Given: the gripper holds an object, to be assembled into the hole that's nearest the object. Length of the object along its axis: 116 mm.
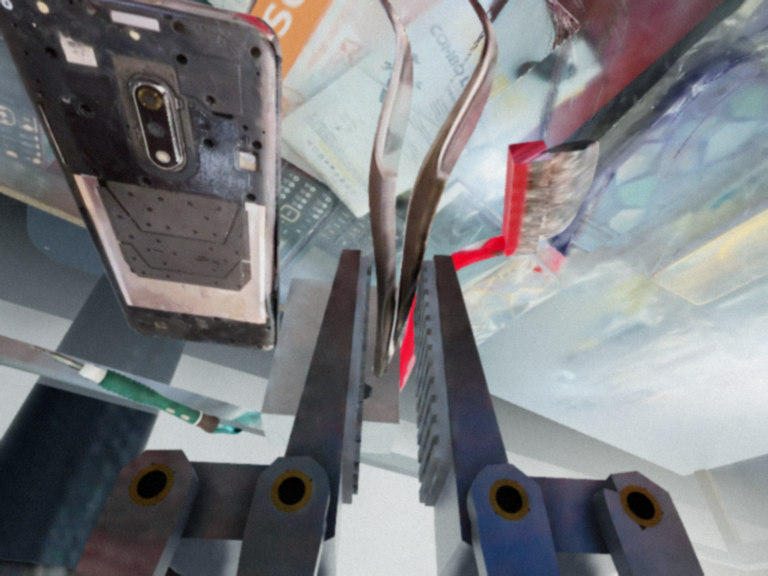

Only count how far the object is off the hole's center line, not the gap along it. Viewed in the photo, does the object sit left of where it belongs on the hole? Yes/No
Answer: No

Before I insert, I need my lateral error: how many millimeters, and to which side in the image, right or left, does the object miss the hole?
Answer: 5 mm, right

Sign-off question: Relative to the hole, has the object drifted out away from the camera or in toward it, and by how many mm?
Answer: Out away from the camera, 2 mm

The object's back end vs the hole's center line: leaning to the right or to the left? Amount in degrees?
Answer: 1° left

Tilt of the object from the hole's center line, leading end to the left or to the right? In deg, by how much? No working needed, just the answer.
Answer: 1° right

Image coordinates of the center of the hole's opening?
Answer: (361, 391)

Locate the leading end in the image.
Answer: (379, 371)

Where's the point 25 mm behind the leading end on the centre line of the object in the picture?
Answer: (386, 330)

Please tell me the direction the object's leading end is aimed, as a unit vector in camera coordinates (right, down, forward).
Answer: [-0.10, 0.66, 0.75]

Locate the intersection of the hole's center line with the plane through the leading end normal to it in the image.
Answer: (364, 373)

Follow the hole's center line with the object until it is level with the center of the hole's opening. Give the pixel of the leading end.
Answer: (375, 389)
